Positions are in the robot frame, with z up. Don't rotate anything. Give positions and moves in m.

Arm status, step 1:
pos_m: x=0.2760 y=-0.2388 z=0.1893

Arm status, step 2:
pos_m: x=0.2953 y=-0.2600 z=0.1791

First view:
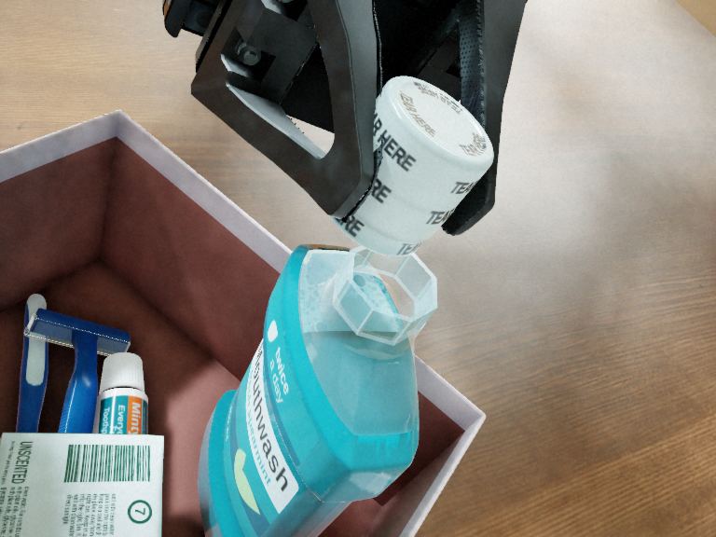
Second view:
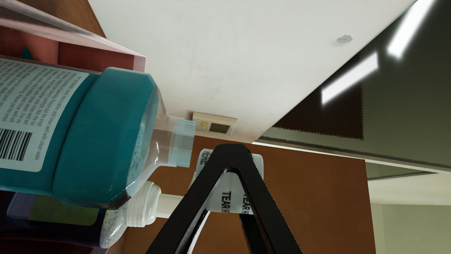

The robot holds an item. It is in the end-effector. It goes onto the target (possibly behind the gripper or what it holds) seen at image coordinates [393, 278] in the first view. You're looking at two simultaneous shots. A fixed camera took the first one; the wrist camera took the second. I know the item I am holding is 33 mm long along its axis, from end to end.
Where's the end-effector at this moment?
x=0.2953 y=-0.2600 z=0.1791

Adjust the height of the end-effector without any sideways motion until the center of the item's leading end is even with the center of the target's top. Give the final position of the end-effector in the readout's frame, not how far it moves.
x=0.2953 y=-0.2600 z=0.1728
